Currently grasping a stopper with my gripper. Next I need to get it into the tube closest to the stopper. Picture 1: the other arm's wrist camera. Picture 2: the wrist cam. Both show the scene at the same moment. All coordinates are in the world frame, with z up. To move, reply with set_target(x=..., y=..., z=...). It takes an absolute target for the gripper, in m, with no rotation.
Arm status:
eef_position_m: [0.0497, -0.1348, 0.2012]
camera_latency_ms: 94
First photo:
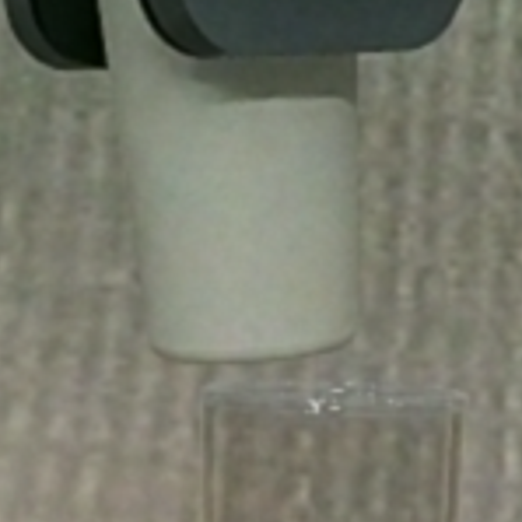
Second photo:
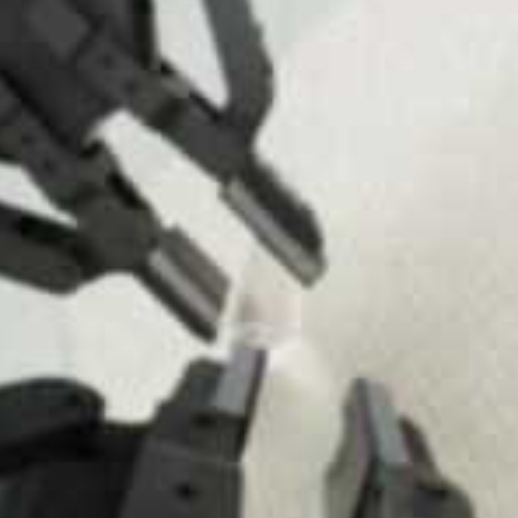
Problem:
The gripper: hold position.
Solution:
set_target(x=0.0497, y=-0.1348, z=0.2012)
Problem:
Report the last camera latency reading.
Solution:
94 ms
